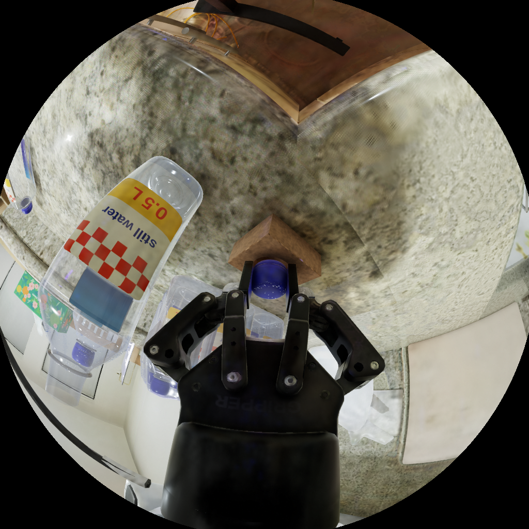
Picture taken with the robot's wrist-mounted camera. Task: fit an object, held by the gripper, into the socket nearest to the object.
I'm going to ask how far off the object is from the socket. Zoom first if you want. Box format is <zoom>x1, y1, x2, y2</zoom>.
<zoom>220, 220, 320, 320</zoom>
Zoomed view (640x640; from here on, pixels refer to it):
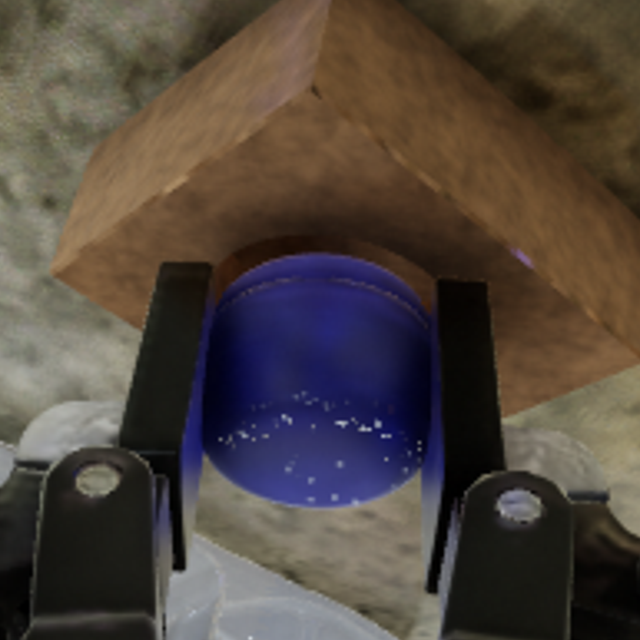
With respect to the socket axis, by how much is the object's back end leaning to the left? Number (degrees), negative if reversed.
-5.3
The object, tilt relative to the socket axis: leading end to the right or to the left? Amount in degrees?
left, 5.3 deg
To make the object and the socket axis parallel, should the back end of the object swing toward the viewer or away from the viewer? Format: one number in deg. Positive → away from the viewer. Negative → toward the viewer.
+1.3
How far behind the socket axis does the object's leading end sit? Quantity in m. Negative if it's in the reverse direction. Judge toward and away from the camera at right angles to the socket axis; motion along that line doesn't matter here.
-0.007
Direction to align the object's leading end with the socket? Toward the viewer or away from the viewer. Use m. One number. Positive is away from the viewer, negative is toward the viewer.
+0.007
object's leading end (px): (322, 316)
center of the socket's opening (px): (330, 318)
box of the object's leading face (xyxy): [216, 248, 428, 376]
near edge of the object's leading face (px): (334, 248)
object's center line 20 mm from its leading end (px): (313, 443)
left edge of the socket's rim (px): (204, 295)
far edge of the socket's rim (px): (318, 386)
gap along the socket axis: 0.005 m
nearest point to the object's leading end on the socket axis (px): (326, 345)
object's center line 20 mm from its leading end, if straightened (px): (299, 442)
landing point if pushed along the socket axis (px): (327, 289)
